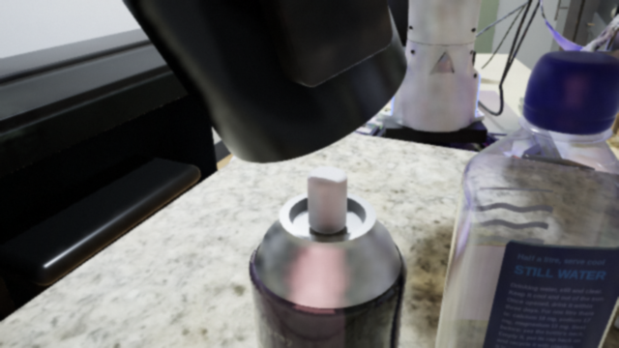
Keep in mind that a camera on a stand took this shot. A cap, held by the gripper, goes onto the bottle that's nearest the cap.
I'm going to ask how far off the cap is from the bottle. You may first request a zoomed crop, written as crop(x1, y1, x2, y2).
crop(130, 28, 450, 348)
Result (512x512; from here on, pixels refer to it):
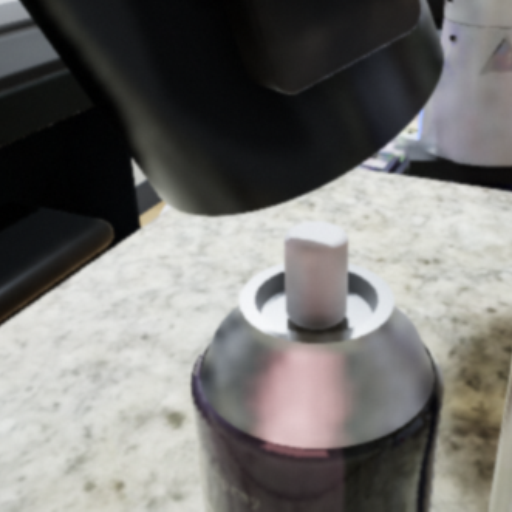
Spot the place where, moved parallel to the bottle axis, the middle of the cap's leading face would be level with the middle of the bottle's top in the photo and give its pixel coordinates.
[293, 242]
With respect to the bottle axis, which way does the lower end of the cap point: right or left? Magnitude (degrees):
right, 23.4°
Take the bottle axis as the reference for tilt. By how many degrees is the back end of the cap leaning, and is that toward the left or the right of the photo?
23.4°, toward the left.
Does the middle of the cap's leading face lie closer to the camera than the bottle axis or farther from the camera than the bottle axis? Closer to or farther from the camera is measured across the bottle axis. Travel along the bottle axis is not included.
closer
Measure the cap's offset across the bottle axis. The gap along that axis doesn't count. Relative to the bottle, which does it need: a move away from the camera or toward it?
away
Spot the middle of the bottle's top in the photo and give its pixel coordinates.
[316, 233]
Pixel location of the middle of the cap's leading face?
[290, 108]
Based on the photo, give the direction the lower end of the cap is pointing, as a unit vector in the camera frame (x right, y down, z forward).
[0.42, 0.71, 0.57]
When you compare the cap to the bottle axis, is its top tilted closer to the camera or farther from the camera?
closer
